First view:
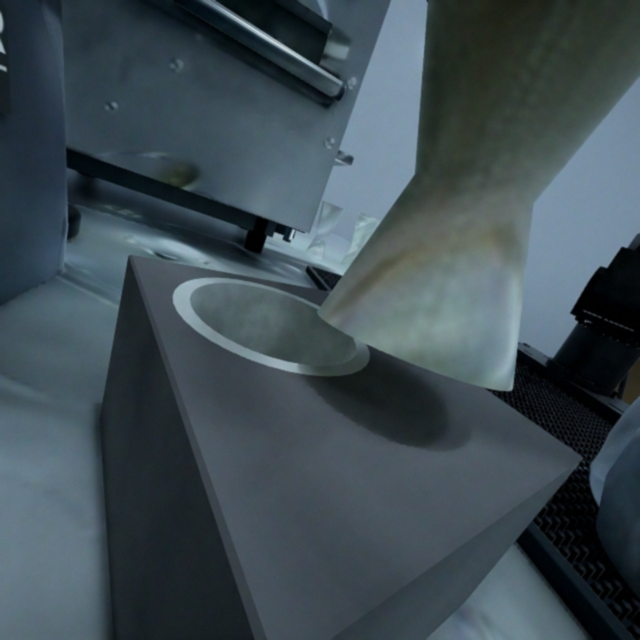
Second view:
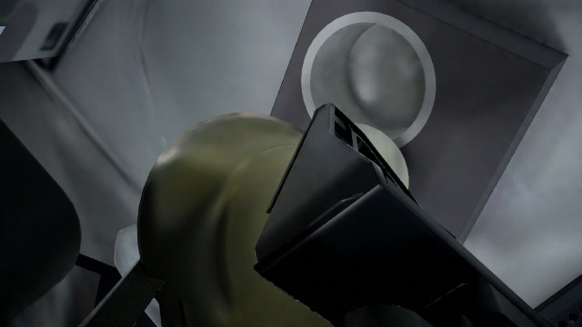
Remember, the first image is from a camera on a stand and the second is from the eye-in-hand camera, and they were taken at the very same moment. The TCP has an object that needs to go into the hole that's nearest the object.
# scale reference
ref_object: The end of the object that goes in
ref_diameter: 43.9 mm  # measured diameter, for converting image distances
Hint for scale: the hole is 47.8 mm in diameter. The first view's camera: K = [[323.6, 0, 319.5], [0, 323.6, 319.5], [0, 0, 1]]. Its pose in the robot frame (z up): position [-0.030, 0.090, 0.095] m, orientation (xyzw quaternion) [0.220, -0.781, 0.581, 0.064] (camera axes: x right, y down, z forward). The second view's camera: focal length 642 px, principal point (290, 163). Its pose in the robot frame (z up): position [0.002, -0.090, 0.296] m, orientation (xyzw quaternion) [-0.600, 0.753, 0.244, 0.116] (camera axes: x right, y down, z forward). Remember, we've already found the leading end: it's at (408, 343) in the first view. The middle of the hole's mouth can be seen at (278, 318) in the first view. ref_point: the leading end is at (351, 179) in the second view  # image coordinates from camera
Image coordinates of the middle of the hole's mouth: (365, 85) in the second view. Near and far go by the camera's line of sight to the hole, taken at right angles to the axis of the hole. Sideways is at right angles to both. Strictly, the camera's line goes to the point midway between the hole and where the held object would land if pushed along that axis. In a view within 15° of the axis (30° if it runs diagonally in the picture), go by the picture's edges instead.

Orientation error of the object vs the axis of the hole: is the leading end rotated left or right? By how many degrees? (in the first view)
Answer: right, 3 degrees

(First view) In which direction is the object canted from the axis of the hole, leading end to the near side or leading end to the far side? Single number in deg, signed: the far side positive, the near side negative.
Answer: -9

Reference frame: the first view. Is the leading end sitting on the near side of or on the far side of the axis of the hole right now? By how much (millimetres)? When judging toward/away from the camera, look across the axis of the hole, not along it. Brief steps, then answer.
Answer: The first view: leading end at (408, 343), hole at (278, 318)
The second view: leading end at (351, 179), hole at (365, 85)
Let g be the gap along the axis, d the offset away from the first view's camera, and s the offset to the right in the first view
s ≈ 32.6 mm
In the first view it looks 4.3 mm out along the axis: 0.94 g + 0.35 d - 0.07 s = 4.3
In the second view it looks 15.9 mm out along the axis: 0.38 g - 0.92 d - 0.03 s = 15.9
Solving: g = 12.0 mm, d = -13.4 mm
Answer: near side, 13.4 mm

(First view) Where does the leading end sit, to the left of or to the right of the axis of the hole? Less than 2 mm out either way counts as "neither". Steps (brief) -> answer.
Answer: Leading end at (408, 343), hole at (278, 318)
Gap along the axis ≈ 11.9 mm
Pushed straight in, it lands at (386, 386)
Its miss has a component of 124.9 px right
Scale that way ≈ 3.83 px/mm
Offset = 124.9 / 3.83 = 32.6 mm
Answer: right
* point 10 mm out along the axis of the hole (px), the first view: (290, 285)
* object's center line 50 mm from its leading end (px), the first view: (499, 118)
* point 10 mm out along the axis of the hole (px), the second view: (355, 88)
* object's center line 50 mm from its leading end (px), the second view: (311, 203)
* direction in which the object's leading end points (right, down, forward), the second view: [0.34, -0.13, 0.93]
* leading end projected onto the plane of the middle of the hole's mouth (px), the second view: (363, 172)

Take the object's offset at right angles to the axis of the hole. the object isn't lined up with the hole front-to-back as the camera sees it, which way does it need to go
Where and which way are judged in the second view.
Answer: forward, toward the camera

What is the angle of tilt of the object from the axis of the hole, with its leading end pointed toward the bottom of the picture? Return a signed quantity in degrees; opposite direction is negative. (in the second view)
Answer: 2
